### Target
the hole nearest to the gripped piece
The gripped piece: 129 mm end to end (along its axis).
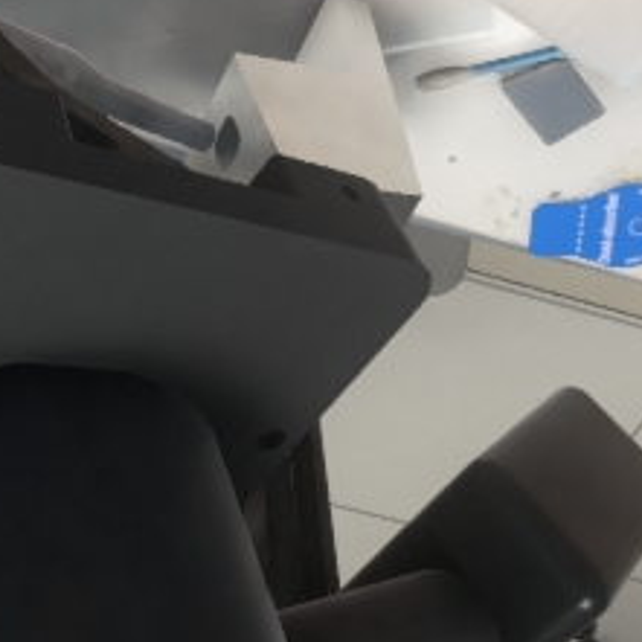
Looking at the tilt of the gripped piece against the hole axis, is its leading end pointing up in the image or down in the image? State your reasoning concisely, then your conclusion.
Leading end at (211, 139)
30 mm back along its center line: (80, 86)
If it were straight, that would be at (72, 119)
The difference has a component of 34.4 px up in the image
At about 5.16 px/mm, that's 34.4 / 5.16 = 6.7 mm
Its rear end leans asin(6.7 / 30) = 13° that way, so its leading end points down in the image
Final answer: Down

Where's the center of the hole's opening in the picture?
(227, 143)

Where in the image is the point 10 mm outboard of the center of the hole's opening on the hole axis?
(183, 136)

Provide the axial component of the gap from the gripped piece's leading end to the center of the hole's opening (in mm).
4.5

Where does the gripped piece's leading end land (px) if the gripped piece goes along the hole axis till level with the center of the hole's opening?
(230, 142)
